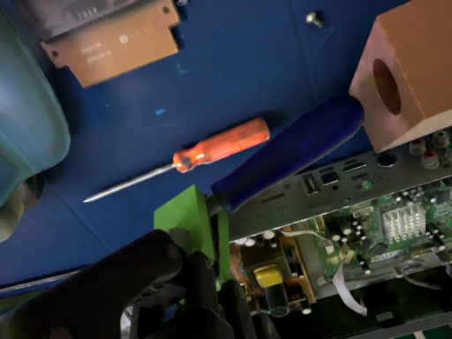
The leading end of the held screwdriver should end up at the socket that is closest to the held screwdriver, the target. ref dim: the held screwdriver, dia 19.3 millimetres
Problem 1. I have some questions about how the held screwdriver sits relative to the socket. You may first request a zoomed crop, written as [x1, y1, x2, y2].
[182, 0, 452, 270]
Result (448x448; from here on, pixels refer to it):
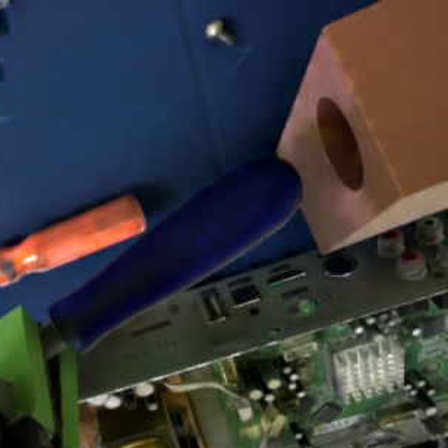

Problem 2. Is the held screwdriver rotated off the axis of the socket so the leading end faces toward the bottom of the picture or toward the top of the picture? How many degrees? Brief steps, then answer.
Leading end at (292, 171)
50 mm back along its center line: (124, 288)
If it were straight, that would be at (102, 248)
The difference has a component of 45.3 px toward the bottom of the picture
At about 3.89 px/mm, that's 45.3 / 3.89 = 11.6 mm
Its back end leans asin(11.6 / 50) = 13° that way, so its leading end points toward the top of the picture
Answer: up, 13°

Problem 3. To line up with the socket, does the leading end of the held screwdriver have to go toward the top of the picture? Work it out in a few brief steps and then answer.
Leading end at (292, 171), socket at (339, 144)
Gap along the axis ≈ 12.0 mm
Pushed straight in, it lands at (341, 152)
Its miss has a component of 7.8 px toward the bottom of the picture
Scale that way ≈ 4.18 px/mm
Offset = 7.8 / 4.18 = 1.9 mm
Answer: yes
